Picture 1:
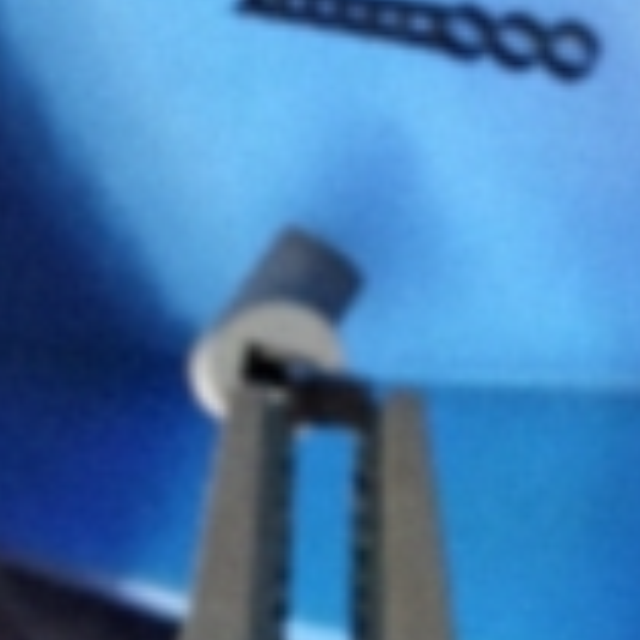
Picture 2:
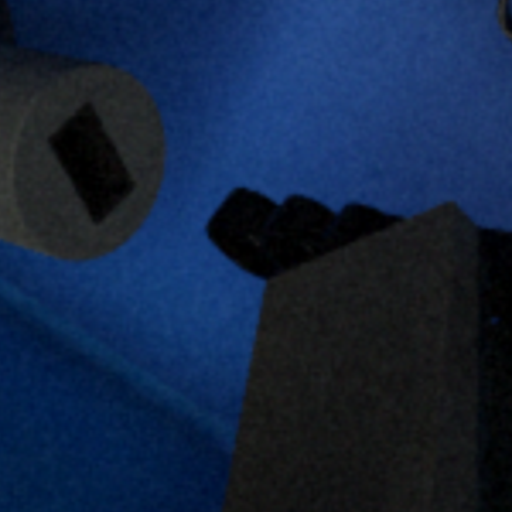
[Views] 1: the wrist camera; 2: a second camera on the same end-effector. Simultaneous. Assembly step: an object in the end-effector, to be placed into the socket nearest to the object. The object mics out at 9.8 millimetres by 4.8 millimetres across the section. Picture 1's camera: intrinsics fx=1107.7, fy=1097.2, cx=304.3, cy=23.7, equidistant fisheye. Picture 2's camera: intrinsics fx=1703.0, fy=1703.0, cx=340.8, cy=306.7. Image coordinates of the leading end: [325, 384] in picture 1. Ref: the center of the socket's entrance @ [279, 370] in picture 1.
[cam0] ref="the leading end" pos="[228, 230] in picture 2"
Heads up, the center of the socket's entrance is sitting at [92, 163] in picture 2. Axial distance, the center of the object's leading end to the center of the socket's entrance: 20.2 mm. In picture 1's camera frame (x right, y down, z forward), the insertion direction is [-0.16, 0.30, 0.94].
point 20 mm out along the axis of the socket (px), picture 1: [297, 372]
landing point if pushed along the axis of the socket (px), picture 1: [303, 381]
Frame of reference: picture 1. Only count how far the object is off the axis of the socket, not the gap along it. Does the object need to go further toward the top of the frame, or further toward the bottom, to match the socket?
Further toward the top
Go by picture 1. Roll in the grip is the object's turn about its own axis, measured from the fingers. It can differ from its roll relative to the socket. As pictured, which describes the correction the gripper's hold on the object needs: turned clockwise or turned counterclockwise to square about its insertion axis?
It needs to be turned counterclockwise.
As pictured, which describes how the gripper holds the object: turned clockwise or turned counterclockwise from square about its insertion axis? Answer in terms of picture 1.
It's held turned clockwise from square.
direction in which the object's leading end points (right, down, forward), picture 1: [0.02, 0.30, 0.95]
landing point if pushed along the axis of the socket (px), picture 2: [105, 196]
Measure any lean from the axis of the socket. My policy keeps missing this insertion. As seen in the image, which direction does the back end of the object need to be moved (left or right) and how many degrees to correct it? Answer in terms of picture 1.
Right, 10.0 degrees
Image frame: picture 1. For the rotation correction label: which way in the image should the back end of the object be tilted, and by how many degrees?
Right, 10.0°
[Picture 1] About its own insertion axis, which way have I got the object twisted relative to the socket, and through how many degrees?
Counterclockwise, through 8.7 degrees.
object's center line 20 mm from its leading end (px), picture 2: [350, 250]
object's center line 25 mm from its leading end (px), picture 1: [326, 389]
